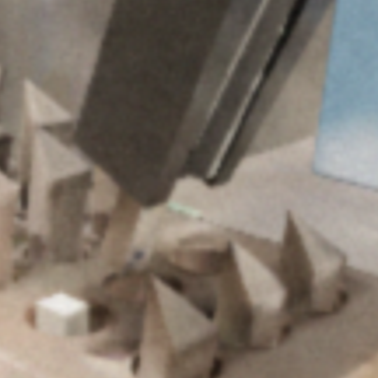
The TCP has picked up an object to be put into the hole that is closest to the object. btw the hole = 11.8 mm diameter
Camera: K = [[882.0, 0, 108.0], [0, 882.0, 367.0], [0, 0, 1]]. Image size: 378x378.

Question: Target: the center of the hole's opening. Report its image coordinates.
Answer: x=142, y=285
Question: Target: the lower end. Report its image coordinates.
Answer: x=124, y=264
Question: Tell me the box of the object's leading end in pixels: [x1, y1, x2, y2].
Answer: [99, 251, 149, 277]
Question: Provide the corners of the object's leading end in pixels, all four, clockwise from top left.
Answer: x=99, y=255, x=129, y=251, x=149, y=272, x=119, y=277
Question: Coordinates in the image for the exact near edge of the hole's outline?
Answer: x=142, y=300
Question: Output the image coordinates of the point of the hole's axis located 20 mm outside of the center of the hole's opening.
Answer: x=148, y=163
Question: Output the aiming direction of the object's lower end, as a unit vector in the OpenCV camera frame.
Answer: [-0.26, 0.74, 0.62]
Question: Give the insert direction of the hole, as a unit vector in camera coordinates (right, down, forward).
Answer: [-0.03, 0.87, 0.49]
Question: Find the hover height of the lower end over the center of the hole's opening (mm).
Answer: 3.6
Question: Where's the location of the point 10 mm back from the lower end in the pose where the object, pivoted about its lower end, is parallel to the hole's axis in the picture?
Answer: x=126, y=204
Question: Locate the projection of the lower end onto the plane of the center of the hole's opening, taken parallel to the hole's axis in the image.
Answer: x=123, y=284
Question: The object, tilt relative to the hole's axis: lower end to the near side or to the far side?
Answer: far side
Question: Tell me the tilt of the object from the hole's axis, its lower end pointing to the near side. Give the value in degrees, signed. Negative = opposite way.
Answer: -10.4
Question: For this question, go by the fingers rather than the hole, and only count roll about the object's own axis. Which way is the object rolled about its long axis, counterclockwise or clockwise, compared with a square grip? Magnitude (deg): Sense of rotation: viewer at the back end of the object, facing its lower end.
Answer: Can't tell exactly from this view: somewhere between 29.0° clockwise and 15.0° counterclockwise. A closer look or another angle would help.
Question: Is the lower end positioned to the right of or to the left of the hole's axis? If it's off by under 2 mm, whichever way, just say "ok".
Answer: left
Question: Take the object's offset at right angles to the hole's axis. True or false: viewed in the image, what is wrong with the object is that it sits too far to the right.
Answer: False
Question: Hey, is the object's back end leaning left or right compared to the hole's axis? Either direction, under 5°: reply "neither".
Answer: right
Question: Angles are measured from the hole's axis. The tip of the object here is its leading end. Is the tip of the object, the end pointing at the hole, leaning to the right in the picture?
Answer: No
